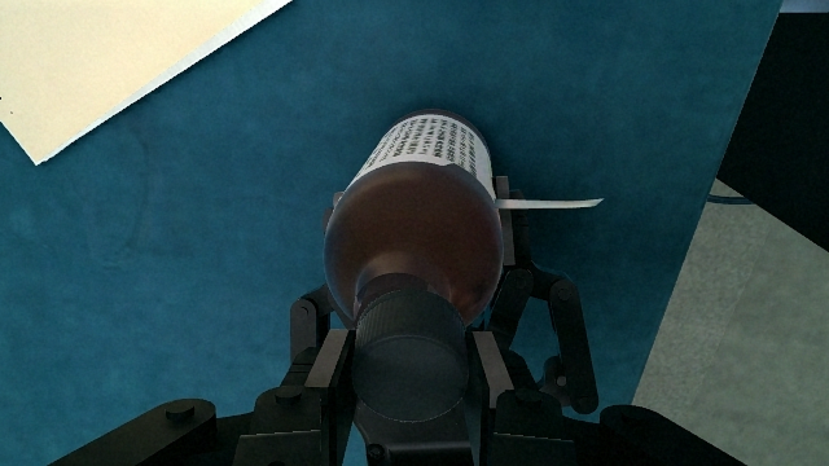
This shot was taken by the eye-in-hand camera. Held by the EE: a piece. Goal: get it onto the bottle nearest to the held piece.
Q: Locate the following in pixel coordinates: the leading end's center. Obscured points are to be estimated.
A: [411, 333]

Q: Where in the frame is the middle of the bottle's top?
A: [397, 325]

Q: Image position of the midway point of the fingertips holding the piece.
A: [409, 375]

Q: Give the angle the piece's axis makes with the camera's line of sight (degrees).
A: 37

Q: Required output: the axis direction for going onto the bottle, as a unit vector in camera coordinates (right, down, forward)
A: [0.08, -0.35, 0.93]

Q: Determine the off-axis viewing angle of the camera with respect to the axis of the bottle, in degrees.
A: 30

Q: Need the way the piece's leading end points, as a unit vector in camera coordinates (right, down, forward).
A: [0.02, -0.46, 0.89]

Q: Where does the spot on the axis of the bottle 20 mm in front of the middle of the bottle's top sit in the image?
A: [388, 365]

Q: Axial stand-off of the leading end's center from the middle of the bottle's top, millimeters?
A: 3.0 mm

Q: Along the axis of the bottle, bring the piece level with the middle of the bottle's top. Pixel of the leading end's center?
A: [412, 328]

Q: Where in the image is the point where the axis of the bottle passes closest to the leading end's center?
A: [396, 330]

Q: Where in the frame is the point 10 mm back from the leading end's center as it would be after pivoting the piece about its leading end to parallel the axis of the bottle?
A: [408, 353]

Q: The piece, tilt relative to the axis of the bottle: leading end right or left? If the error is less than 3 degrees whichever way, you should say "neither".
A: Left

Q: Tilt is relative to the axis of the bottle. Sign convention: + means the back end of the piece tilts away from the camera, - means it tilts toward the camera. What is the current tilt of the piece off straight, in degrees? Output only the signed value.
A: +6

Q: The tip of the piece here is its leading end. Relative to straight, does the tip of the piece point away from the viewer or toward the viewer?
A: toward
